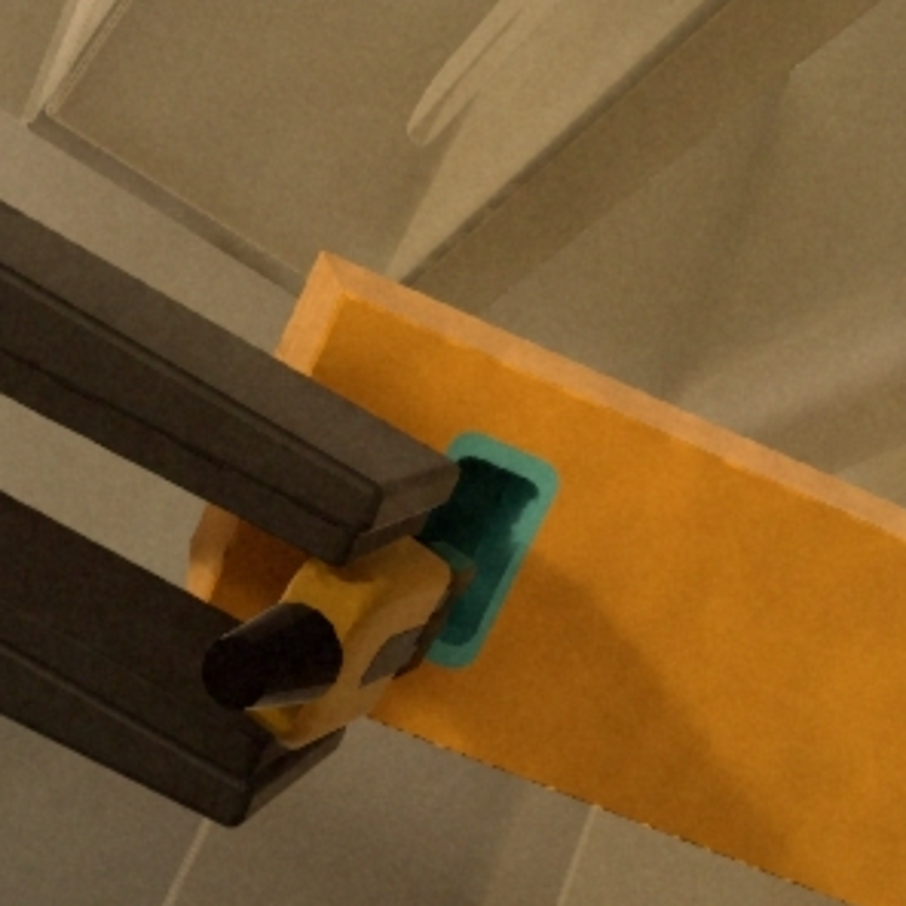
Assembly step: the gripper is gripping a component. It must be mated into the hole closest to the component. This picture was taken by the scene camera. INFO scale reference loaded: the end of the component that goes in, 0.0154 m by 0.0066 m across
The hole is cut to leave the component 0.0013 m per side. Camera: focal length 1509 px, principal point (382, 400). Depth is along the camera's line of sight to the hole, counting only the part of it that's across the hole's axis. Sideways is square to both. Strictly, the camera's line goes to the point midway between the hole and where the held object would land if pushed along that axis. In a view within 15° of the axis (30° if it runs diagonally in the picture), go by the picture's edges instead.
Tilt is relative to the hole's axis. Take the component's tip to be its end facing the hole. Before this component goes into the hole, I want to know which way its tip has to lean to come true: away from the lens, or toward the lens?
Toward the lens
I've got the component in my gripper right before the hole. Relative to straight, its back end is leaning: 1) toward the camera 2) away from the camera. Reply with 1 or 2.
1
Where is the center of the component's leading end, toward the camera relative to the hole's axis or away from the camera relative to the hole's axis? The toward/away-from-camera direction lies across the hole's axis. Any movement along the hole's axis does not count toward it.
Away
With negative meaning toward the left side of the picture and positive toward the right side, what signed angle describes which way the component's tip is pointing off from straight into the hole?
+21°
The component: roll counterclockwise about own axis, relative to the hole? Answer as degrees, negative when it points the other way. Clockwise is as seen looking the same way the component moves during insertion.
-6
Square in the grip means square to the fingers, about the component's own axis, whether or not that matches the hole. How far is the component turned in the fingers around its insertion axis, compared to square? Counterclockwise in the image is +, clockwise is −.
-7°
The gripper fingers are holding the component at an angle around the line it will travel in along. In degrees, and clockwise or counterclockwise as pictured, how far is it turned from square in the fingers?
7 degrees, clockwise
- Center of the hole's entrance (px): (463, 552)
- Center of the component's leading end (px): (429, 605)
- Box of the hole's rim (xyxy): [380, 449, 546, 652]
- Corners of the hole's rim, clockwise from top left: (459, 449), (546, 486), (466, 652), (380, 617)
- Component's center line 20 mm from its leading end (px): (343, 635)
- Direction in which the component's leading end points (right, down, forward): [0.38, 0.00, 0.93]
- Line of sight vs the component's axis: 22°
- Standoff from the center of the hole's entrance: 3.1 mm
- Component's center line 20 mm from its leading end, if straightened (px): (461, 689)
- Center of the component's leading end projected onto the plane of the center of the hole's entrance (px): (425, 593)
